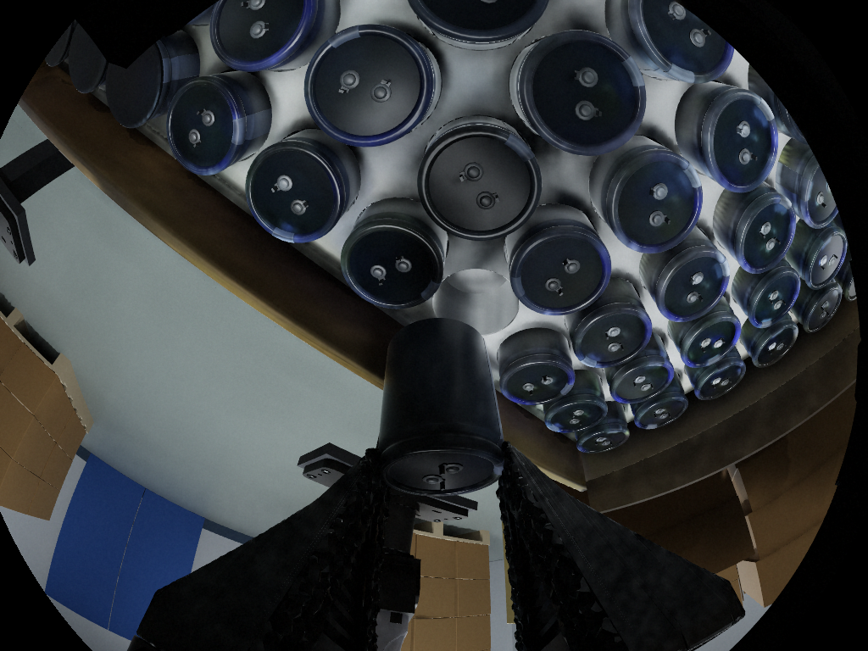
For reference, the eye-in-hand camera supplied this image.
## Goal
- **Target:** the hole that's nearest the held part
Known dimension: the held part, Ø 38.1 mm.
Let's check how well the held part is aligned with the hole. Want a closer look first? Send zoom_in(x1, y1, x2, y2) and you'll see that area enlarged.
zoom_in(280, 220, 590, 530)
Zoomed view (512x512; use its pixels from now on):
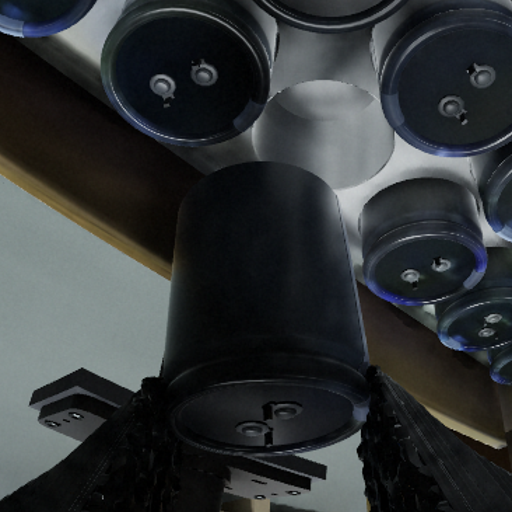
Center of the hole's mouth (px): (323, 140)
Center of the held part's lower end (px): (260, 220)
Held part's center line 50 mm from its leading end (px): (268, 425)
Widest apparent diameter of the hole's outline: 141 px
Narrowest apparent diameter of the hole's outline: 109 px
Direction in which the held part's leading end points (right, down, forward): [-0.02, -0.66, 0.75]
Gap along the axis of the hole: 31.9 mm
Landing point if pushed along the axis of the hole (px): (271, 133)
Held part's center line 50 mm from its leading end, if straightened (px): (232, 427)
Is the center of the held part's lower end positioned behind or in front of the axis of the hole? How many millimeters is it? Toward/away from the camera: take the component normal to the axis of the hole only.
In front, 1.3 mm
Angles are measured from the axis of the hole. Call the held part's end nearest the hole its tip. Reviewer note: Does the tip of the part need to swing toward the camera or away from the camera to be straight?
The tip needs to swing 2° toward the camera.
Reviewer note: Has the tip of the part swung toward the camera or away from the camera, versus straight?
The tip has swung 2° away from the camera.
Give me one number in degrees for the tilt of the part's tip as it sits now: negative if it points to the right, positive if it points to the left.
+7°
